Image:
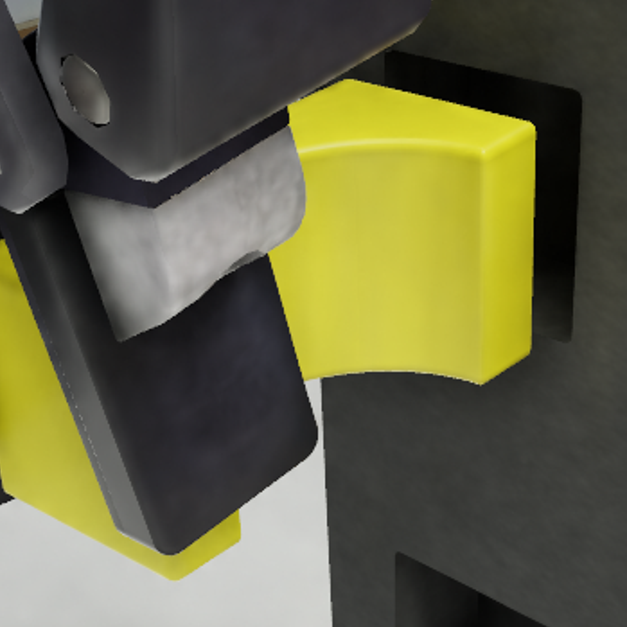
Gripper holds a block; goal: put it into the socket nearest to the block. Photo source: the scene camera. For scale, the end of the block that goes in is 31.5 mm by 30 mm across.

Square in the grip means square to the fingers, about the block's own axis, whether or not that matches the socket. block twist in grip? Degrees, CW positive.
+8°
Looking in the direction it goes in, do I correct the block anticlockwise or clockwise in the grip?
anticlockwise
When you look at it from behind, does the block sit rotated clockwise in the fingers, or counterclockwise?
clockwise
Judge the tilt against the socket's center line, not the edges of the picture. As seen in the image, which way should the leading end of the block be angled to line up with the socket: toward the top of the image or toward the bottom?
bottom
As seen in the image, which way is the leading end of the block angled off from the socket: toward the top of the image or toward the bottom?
top
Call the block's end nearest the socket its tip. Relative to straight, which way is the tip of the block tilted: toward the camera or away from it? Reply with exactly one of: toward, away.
away
